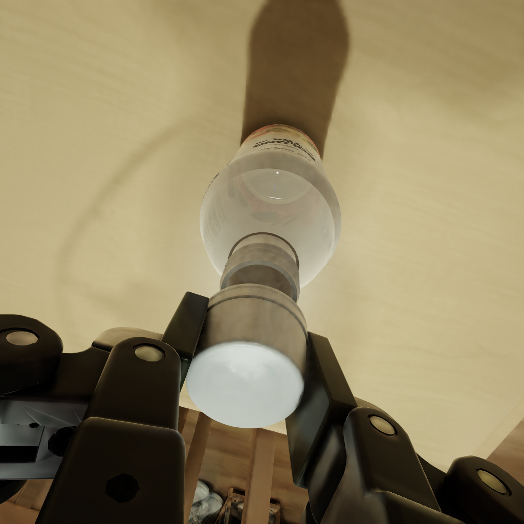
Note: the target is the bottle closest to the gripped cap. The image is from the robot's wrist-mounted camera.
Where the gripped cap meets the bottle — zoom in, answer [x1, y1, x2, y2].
[150, 210, 390, 450]
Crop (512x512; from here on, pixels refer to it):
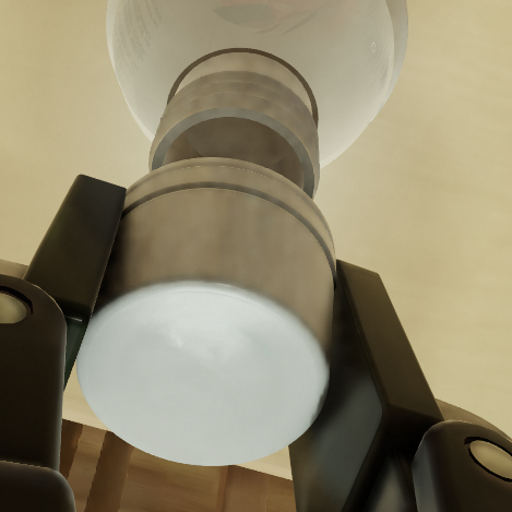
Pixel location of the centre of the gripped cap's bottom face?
(218, 256)
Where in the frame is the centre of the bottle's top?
(232, 180)
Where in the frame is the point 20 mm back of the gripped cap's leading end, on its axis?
(203, 361)
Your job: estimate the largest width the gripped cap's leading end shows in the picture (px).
233 px
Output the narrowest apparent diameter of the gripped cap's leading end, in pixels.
187 px
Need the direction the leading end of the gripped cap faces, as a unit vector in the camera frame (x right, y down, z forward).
[0.06, -0.45, 0.89]
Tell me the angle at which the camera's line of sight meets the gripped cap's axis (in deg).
37.8°
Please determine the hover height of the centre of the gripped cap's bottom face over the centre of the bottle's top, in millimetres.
12 mm
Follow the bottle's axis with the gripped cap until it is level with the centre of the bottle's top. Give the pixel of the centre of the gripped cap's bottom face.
(226, 207)
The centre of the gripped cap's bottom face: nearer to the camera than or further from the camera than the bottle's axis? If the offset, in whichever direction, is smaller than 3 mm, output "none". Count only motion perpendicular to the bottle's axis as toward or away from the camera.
further
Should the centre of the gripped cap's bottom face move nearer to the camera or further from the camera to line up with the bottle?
nearer
